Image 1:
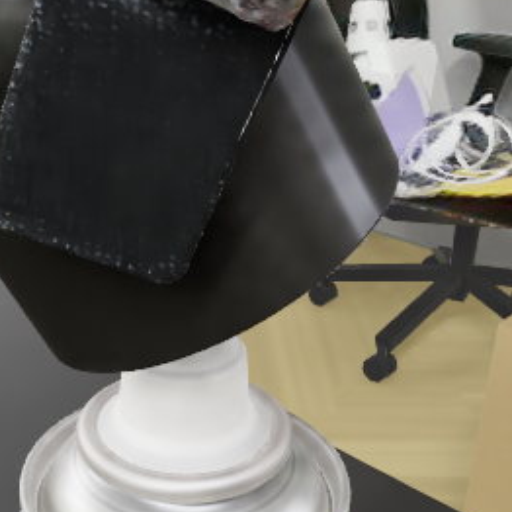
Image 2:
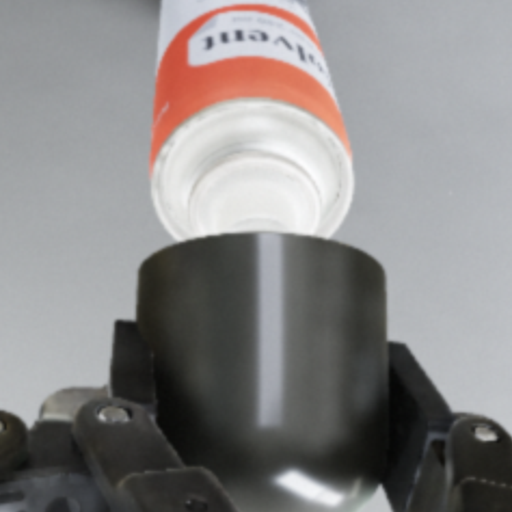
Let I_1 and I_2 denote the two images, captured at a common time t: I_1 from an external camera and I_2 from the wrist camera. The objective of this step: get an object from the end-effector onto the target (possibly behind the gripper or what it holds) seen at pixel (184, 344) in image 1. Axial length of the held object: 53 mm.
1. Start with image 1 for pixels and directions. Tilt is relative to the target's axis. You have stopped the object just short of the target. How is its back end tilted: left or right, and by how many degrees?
Left, 29°
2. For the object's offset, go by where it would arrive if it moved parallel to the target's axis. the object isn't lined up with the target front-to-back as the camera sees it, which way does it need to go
forward, toward the camera
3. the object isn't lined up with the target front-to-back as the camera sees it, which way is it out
back, away from the camera
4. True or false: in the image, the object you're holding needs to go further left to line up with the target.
True
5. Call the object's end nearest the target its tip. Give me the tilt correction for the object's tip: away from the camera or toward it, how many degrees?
Toward the camera, 3°
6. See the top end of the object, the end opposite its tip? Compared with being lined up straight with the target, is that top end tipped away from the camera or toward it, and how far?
Toward the camera, 3 degrees.
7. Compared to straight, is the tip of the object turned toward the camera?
No
